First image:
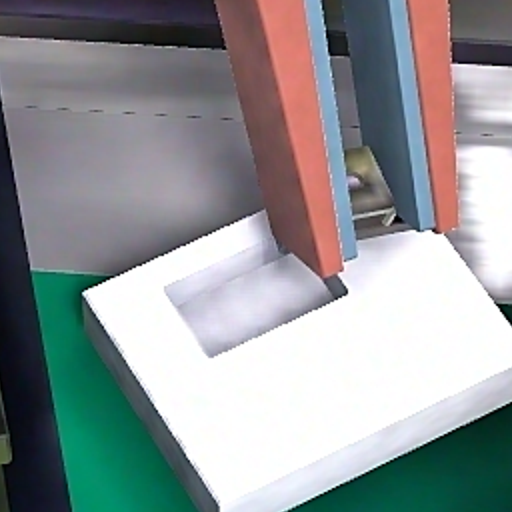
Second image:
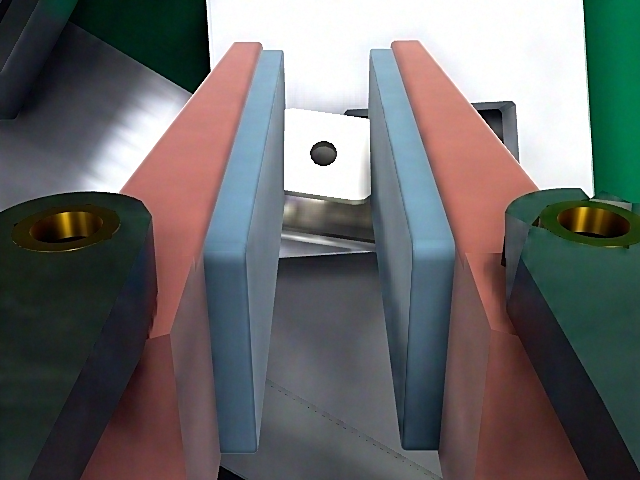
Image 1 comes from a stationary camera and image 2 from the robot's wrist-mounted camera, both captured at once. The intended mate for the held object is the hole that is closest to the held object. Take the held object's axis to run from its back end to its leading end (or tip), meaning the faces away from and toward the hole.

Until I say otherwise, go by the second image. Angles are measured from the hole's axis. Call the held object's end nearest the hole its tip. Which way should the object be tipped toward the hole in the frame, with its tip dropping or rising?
rising
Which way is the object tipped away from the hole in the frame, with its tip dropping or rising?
dropping
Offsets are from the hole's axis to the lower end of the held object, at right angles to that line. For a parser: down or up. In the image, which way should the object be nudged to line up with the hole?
up
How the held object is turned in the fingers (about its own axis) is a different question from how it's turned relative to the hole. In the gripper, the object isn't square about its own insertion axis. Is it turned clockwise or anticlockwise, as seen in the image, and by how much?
clockwise, 9°
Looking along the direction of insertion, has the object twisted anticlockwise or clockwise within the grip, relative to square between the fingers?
clockwise
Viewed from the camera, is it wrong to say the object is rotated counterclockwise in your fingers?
Yes
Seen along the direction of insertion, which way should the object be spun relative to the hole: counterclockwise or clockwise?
It should be spun counterclockwise.
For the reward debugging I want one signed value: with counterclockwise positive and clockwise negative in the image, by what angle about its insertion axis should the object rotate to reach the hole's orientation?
13°
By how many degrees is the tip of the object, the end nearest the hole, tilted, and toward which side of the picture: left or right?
3° to the right
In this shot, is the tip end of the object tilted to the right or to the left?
It's tilted to the right.
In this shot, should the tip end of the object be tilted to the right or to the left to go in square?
It should be tilted to the left.
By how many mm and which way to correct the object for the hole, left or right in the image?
19.6 mm right
